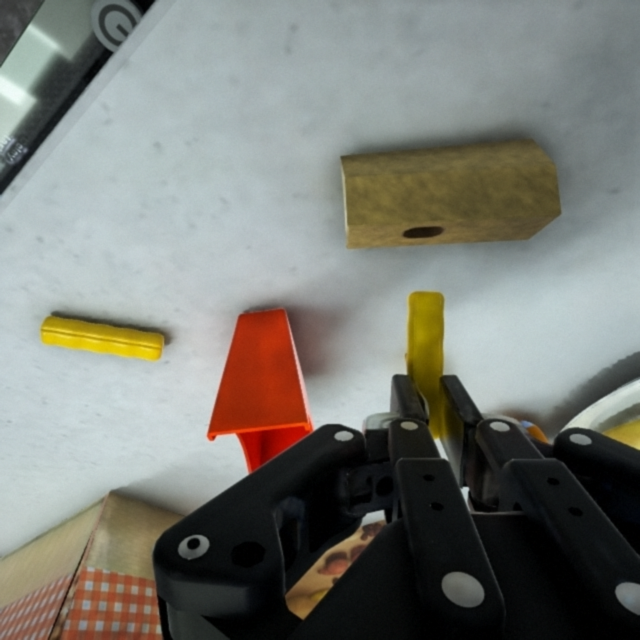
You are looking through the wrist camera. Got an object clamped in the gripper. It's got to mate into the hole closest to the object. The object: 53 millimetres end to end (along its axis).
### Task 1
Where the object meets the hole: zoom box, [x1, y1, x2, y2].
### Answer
[320, 200, 550, 430]
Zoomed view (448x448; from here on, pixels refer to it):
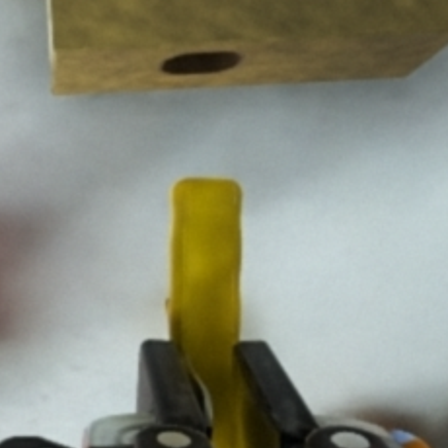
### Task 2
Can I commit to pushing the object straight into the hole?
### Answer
Not yet. Swing the object's rear end 4.9° right and 6.4° towards the camera, pivoting on its leading end. Shift the object 0.6 mm right and 8.4 mm towards the camera. Then slide it straight in.
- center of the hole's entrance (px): [200, 63]
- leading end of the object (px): [205, 178]
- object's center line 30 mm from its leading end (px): [203, 338]
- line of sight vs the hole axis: 71.9°
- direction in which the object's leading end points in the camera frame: [0.02, -1.00, 0.02]
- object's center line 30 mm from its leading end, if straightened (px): [217, 339]
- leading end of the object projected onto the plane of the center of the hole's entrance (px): [198, 77]
